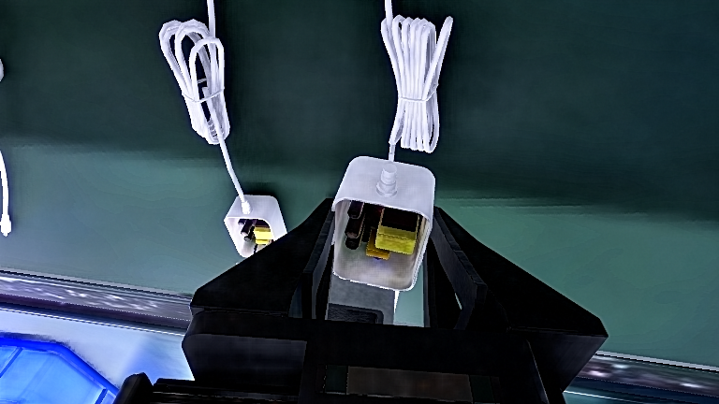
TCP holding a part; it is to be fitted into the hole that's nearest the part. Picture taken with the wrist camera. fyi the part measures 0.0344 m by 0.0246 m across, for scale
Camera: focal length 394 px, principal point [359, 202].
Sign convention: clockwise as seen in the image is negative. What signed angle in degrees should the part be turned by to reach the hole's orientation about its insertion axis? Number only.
5

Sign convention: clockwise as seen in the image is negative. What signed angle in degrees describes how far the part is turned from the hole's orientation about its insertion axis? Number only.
-5

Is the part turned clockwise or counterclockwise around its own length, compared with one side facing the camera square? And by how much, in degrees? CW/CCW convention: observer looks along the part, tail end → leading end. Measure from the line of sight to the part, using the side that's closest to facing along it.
3 degrees clockwise
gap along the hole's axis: 63.4 mm
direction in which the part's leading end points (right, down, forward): [-0.07, 0.70, 0.71]

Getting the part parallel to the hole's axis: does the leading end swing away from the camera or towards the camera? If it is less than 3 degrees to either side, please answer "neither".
neither
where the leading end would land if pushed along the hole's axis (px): [363, 333]

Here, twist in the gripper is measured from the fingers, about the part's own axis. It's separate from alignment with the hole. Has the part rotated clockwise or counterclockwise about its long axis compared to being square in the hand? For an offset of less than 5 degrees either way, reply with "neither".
clockwise
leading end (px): [375, 262]
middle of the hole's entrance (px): [344, 330]

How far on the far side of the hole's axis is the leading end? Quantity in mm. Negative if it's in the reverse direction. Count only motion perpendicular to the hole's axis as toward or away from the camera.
-0.2

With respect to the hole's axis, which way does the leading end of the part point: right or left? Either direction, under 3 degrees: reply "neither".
neither

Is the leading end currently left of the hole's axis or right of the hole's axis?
right

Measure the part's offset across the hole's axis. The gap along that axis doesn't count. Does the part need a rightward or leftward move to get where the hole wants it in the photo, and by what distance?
Leftward, 10.6 mm
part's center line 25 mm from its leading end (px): [381, 224]
